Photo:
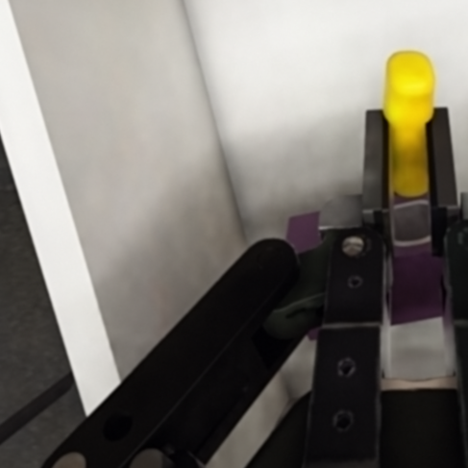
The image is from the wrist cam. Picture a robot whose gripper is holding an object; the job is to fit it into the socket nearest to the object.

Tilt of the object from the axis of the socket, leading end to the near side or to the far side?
Far side
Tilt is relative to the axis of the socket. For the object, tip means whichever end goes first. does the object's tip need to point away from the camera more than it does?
no
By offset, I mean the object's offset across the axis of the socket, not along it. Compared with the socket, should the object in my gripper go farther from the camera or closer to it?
It should go closer to the camera.
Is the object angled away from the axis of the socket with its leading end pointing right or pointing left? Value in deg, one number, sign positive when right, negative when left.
-9
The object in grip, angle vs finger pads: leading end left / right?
Left
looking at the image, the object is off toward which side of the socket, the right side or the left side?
the right side
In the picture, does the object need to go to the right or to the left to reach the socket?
It needs to go to the left.
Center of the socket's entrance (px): (411, 221)
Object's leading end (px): (409, 181)
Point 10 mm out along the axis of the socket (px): (405, 200)
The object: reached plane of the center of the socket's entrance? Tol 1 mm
No
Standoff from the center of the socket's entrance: 15 mm
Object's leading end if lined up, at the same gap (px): (402, 189)
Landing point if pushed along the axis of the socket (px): (418, 214)
